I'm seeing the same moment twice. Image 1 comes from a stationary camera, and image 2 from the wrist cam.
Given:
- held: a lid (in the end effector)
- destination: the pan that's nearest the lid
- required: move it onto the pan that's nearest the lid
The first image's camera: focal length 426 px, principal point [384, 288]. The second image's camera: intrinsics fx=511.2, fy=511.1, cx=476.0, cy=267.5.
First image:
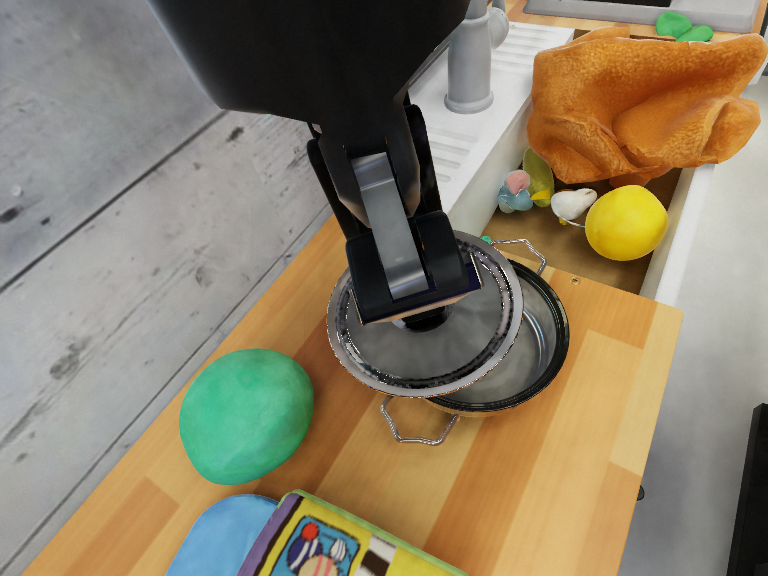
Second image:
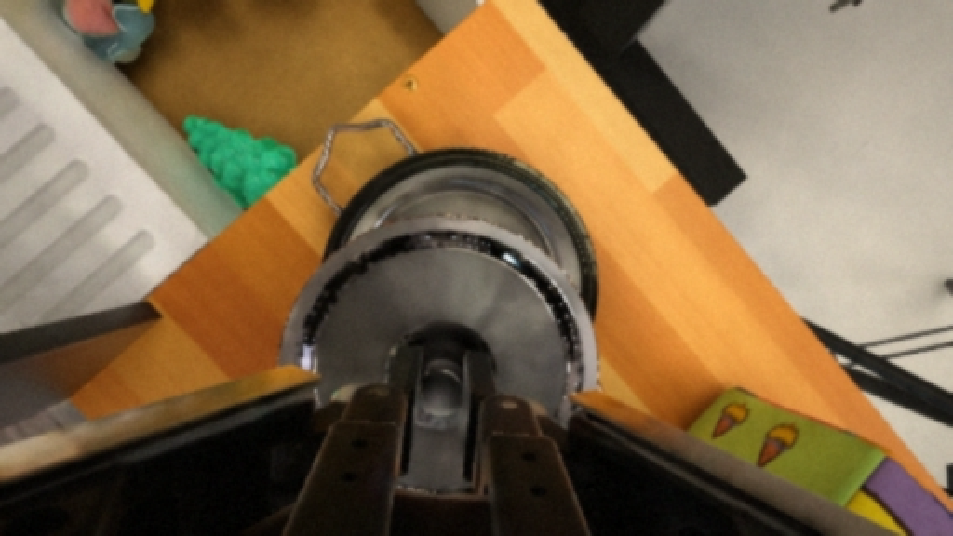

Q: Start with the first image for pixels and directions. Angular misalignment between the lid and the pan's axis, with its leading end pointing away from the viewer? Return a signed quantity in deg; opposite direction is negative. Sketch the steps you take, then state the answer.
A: Leading end at [421, 306]
10 mm back along its center line: [418, 295]
If it were straight, that would be at [419, 295]
The difference has a component of 0.3 px toward the viewer
At about 1.64 px/mm, that's 0.3 / 1.64 = 0.2 mm
Its tail end leans asin(0.2 / 10) = 1° that way, so its leading end points away from the viewer
Answer: 1
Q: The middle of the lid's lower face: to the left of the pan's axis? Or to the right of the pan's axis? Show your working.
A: Leading end at [421, 306], pan at [471, 321]
Gap along the axis ≈ 19.5 mm
Pushed straight on, it lands at [423, 325]
Its miss has a component of 47.8 px to the left
Scale that way ≈ 1.83 px/mm
Offset = 47.8 / 1.83 = 26.1 mm
Answer: left
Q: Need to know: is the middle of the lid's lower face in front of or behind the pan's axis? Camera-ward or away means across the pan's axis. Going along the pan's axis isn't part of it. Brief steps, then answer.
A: Leading end at [421, 306], pan at [471, 321]
Gap along the axis ≈ 19.5 mm
Pushed straight on, it lands at [423, 325]
Its miss has a component of 2.3 px toward the viewer
Scale that way ≈ 1.56 px/mm
Offset = 2.3 / 1.56 = 1.5 mm
Answer: in front
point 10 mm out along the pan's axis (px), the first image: [472, 312]
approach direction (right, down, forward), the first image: [0.14, 0.58, 0.80]
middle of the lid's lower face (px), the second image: [441, 371]
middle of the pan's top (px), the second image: [462, 288]
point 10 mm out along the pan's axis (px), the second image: [463, 290]
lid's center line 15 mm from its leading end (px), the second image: [441, 388]
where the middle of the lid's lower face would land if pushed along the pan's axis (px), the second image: [441, 357]
